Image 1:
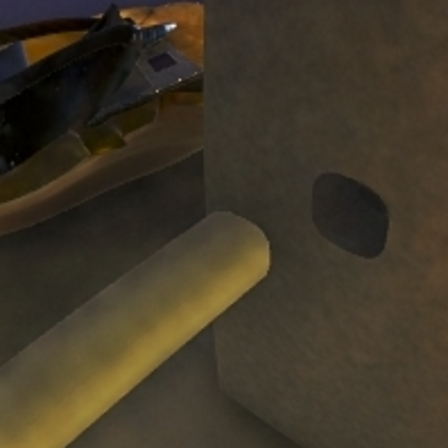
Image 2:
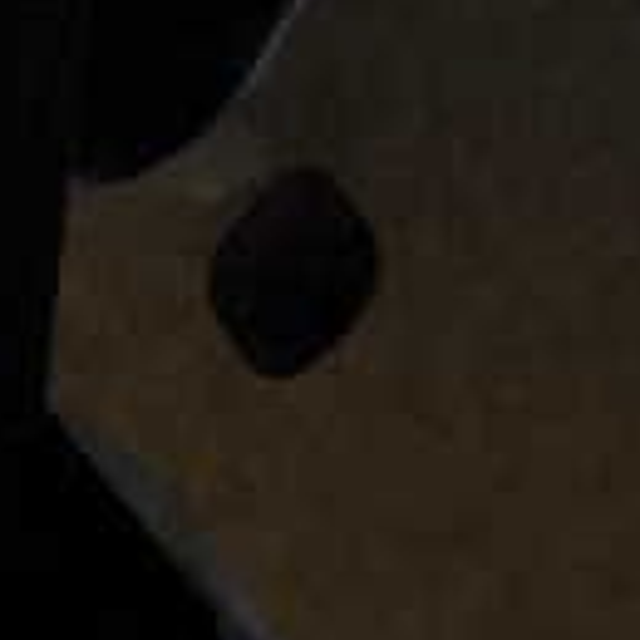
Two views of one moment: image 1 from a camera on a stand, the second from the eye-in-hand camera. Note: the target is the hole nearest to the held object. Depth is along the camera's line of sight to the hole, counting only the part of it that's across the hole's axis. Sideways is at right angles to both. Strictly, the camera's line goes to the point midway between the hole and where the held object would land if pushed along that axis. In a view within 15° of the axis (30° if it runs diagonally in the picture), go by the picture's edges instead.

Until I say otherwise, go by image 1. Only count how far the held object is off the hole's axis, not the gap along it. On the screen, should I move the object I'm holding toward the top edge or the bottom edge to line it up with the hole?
bottom
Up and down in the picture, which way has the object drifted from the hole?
Up
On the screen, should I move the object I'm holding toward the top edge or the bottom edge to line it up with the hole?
bottom
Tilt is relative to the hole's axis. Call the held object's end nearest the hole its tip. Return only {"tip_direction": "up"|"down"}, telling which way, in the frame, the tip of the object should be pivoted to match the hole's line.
{"tip_direction": "down"}
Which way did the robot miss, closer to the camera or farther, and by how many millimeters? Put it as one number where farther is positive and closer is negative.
+7.1 mm
